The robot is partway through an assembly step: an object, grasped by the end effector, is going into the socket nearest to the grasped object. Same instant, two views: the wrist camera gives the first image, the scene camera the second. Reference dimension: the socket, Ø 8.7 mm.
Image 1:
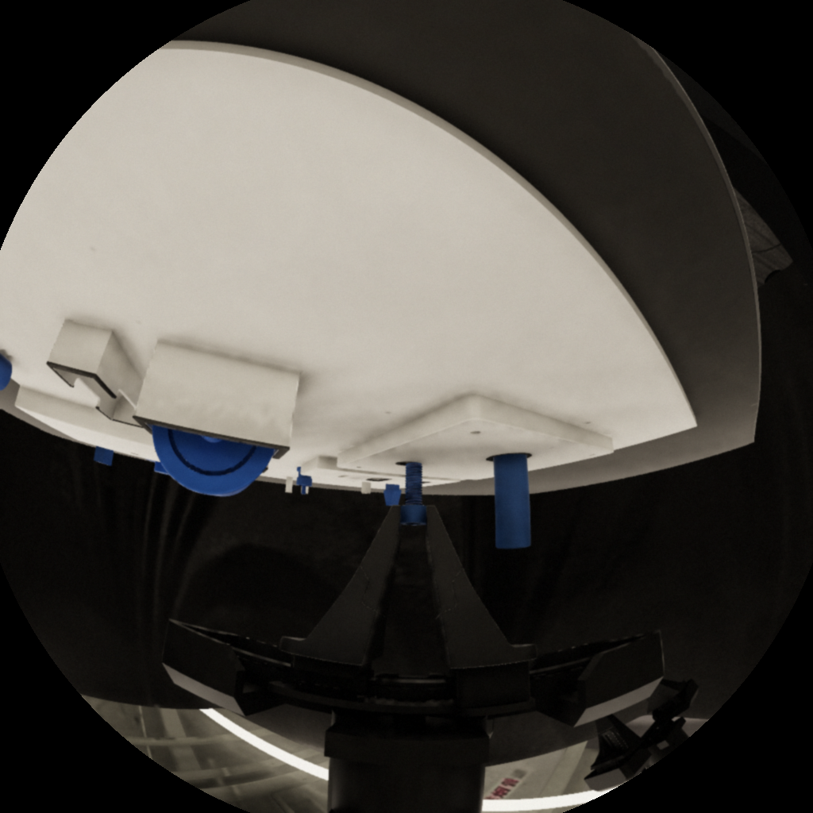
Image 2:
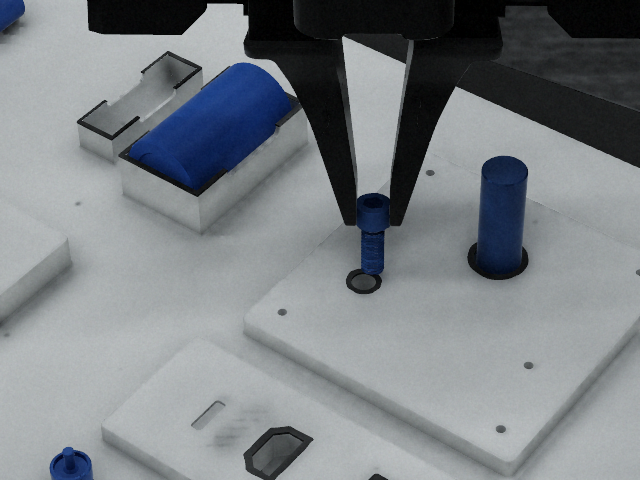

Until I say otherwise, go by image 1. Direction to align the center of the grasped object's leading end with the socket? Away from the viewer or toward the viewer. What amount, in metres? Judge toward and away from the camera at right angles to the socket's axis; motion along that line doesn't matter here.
Away, 0.005 m
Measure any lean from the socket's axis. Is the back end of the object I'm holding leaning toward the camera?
Yes.
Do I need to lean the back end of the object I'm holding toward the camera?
No.
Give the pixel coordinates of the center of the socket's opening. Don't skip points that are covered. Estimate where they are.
(408, 463)
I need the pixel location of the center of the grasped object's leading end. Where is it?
(414, 464)
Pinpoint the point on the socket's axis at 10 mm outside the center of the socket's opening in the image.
(407, 483)
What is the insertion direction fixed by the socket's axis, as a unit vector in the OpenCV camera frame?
[0.01, -0.94, 0.34]
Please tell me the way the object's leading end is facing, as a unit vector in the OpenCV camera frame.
[0.01, -0.88, 0.47]
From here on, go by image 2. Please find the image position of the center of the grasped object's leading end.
(372, 269)
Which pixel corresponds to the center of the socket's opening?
(363, 281)
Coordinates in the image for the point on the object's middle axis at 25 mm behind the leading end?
(373, 211)
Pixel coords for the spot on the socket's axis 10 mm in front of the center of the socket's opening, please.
(363, 260)
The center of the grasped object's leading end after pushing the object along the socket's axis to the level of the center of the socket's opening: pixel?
(372, 271)
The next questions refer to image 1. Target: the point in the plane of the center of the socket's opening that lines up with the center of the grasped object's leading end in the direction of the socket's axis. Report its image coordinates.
(414, 462)
